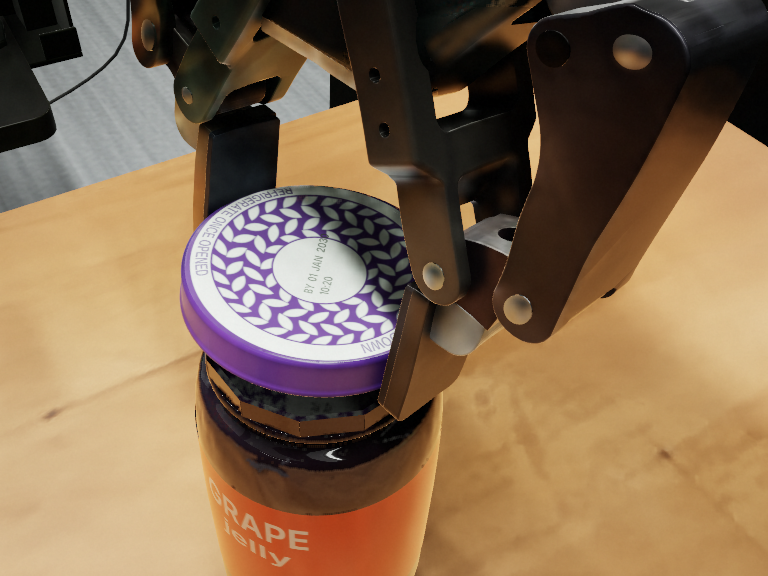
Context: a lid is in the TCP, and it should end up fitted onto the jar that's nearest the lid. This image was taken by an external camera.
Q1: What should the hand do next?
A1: Swing the lid's rear end 5° left and 3° closer to the camera, pivoting on its bottom. Shift the lid 1.0 mm farther from the camera. Then guide it straight on.

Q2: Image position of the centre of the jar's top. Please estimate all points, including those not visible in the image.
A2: (319, 326)

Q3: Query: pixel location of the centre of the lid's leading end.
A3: (317, 294)

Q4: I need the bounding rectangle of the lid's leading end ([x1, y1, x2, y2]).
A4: [179, 212, 449, 399]

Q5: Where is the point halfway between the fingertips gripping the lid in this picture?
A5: (314, 328)

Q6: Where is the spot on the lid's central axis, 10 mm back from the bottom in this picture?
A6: (320, 264)

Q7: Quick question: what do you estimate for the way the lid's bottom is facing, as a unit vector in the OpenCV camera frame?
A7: [-0.13, 0.73, 0.67]

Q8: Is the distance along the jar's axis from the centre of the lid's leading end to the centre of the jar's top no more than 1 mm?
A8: No

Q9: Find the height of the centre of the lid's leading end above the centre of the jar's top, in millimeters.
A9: 13.2 mm

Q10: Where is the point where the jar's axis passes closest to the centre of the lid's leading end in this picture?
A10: (319, 291)

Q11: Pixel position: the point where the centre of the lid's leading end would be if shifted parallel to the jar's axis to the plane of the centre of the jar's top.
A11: (318, 328)

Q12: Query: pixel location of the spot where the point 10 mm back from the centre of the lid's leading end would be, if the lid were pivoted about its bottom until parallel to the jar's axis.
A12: (317, 265)

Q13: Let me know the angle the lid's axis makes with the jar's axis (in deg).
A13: 6°
